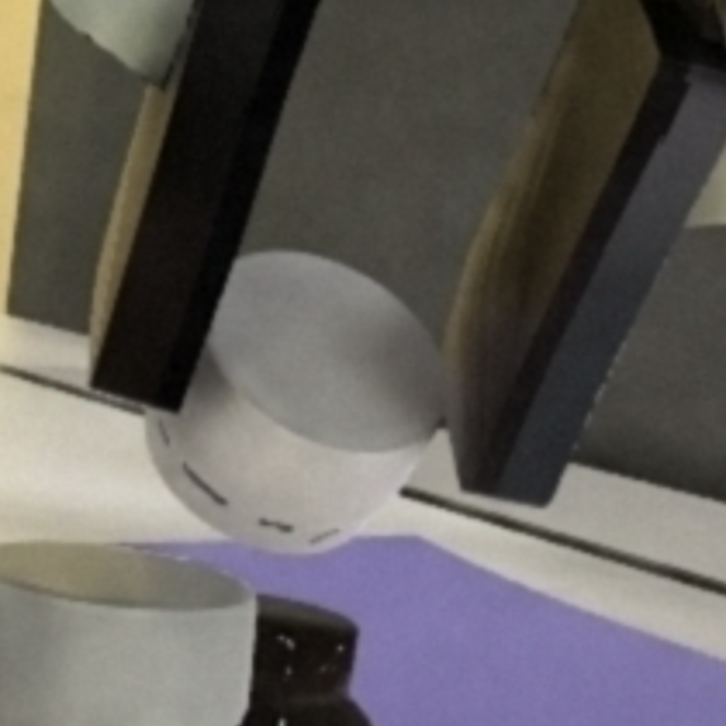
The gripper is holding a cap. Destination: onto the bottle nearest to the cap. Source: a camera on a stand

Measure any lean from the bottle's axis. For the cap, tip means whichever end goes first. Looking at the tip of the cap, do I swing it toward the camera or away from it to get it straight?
Toward
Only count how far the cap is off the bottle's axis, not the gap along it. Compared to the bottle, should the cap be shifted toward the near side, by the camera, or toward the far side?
Toward the far side, 4.0 mm.
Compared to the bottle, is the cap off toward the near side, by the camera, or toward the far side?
Toward the near side, 4.0 mm.
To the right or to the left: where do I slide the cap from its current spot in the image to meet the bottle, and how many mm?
To the right, 1.1 mm
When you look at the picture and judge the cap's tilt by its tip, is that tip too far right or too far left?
The tip is too far left.
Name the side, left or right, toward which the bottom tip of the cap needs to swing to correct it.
right
